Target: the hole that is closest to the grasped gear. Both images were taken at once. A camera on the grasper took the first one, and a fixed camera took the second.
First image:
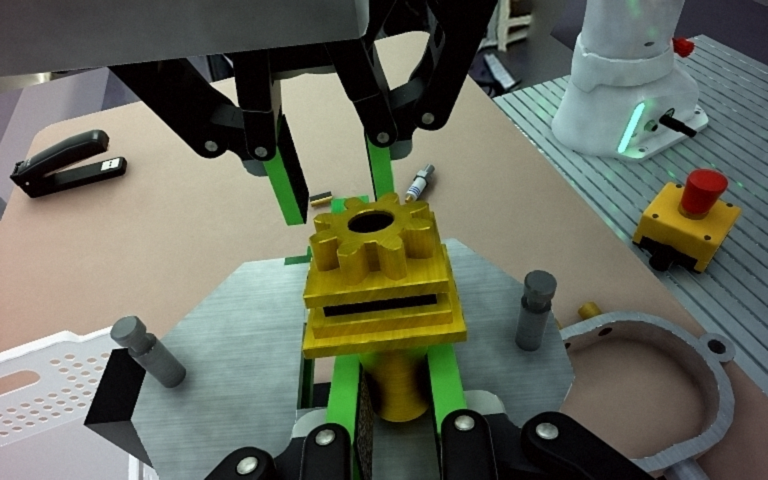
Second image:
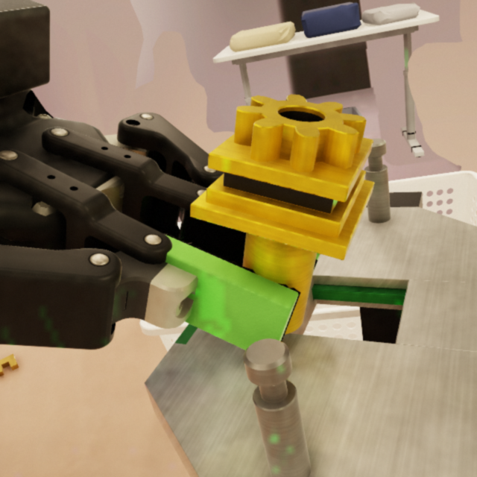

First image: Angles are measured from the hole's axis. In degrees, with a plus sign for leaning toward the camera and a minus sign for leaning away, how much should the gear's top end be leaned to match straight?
+16°
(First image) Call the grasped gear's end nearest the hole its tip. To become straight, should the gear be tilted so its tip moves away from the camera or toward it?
It should be tilted so its tip moves away from the camera.
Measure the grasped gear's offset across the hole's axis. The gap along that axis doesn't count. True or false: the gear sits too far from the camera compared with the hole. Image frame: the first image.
False
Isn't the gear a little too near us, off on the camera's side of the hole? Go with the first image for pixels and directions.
Yes
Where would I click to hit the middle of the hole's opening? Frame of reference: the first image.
[347, 358]
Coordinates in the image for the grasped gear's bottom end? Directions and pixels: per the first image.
[401, 394]
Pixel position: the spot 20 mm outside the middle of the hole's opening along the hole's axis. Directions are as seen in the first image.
[337, 331]
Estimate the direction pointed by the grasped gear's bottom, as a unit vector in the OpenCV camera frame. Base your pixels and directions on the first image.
[0.14, 0.85, 0.51]
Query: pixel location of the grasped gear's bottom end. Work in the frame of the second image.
[270, 312]
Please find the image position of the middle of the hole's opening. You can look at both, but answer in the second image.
[348, 305]
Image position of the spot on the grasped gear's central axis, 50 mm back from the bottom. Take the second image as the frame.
[291, 176]
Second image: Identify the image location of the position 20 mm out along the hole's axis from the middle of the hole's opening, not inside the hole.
[343, 256]
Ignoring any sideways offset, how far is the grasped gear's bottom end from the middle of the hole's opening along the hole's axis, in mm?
9.4 mm
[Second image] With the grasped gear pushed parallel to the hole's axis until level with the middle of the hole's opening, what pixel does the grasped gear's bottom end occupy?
[275, 335]
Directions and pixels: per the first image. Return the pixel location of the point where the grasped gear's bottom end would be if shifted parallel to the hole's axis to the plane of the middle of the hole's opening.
[403, 406]
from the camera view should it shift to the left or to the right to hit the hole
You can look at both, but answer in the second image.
to the right
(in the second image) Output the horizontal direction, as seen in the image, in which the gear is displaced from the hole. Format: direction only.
left
